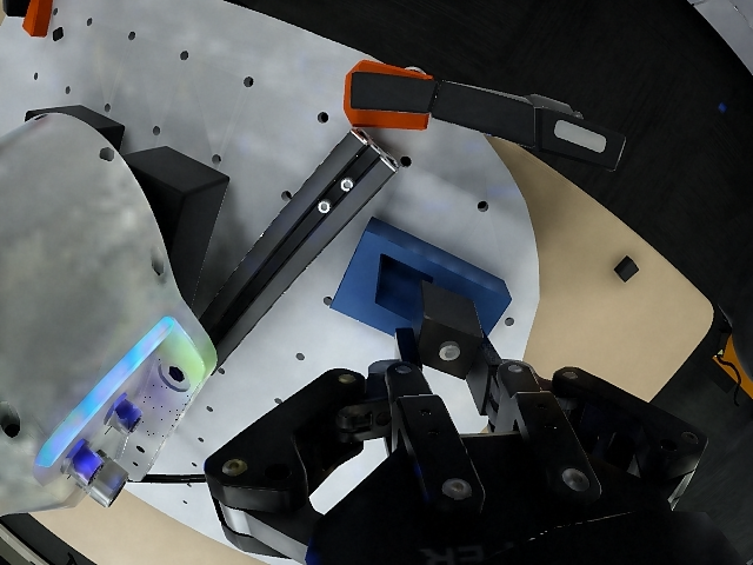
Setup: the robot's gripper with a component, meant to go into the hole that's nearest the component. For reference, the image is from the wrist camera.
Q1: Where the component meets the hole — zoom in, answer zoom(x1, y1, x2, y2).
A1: zoom(310, 160, 520, 370)
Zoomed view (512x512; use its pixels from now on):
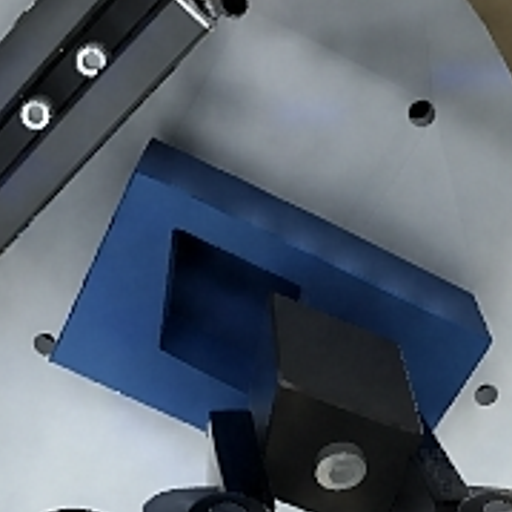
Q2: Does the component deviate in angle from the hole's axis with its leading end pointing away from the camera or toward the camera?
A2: toward
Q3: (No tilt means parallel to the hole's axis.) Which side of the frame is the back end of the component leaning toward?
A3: Right
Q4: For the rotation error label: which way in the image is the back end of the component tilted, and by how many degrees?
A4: Right, 5°
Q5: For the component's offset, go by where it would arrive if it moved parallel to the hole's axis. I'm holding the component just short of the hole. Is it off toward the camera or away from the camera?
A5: It's off away from the camera.
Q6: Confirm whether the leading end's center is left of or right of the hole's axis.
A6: right
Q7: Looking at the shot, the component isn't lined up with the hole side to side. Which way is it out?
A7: Right
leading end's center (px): (318, 371)
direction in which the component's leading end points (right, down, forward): [0.03, -0.56, 0.83]
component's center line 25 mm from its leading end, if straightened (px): (322, 447)
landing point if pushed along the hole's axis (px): (317, 360)
